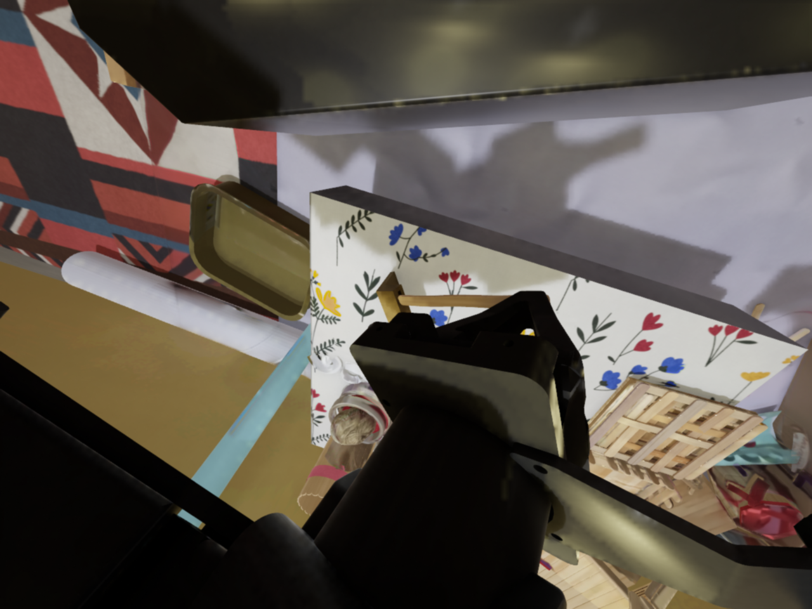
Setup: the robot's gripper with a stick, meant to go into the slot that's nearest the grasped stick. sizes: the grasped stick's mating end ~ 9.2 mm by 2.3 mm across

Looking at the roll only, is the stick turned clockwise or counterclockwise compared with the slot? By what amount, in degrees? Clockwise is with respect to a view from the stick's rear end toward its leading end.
Hard to tell from this view: probably between 23.0 degrees clockwise and 12.0 degrees counterclockwise. A closer look or another angle would help.
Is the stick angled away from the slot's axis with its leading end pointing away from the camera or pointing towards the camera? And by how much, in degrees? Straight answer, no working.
0.5 degrees towards
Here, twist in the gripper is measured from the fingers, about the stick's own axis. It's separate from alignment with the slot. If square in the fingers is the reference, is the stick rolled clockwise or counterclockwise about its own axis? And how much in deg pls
Unclear from this view: somewhere between 21.0 degrees clockwise and 14.0 degrees counterclockwise. A closer look or another angle would help.
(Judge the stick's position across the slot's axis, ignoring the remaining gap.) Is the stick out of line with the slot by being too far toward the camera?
Yes
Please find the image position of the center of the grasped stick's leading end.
[399, 300]
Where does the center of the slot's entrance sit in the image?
[400, 296]
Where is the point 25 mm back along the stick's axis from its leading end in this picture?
[424, 300]
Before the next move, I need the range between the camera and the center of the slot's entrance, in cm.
24.9 cm
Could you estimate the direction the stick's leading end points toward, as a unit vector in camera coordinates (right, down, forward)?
[-0.77, -0.02, 0.64]
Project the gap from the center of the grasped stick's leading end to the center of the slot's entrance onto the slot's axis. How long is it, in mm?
13.3 mm
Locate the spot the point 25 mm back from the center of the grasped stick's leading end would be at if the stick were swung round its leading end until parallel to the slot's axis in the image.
[424, 300]
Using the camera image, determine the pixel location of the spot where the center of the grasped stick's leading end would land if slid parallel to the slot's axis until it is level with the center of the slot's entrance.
[388, 300]
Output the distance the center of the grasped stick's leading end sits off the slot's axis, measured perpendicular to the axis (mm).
16.8
